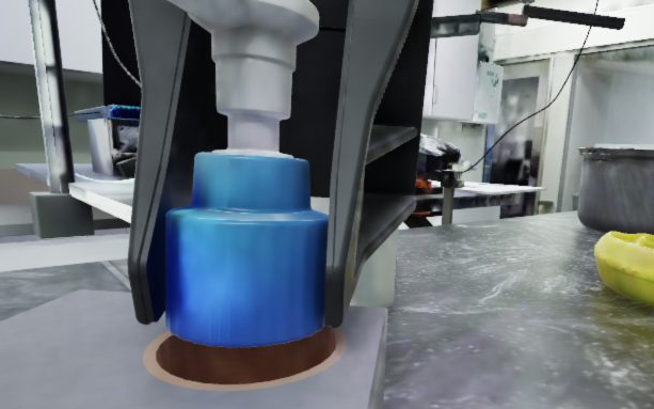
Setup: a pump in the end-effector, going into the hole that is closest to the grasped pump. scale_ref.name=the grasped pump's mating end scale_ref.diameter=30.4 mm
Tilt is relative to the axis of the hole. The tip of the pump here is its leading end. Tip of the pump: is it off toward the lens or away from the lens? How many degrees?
Toward the lens, 3°

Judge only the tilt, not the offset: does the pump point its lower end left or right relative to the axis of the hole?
left

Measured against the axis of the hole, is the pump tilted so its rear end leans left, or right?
right

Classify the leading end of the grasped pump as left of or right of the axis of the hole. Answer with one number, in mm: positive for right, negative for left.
0.1

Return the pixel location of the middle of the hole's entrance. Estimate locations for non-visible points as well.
(251,342)

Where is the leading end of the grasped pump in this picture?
(251,320)

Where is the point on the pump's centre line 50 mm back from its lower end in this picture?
(252,50)

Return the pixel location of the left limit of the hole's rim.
(157,349)

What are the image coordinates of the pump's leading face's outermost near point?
(252,349)

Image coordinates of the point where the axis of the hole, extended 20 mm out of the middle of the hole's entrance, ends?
(248,244)

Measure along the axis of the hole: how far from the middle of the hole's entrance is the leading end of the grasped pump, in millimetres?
4.7 mm

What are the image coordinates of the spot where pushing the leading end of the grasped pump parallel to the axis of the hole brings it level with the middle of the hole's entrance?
(251,343)

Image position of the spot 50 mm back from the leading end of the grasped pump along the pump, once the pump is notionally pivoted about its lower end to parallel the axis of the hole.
(244,46)
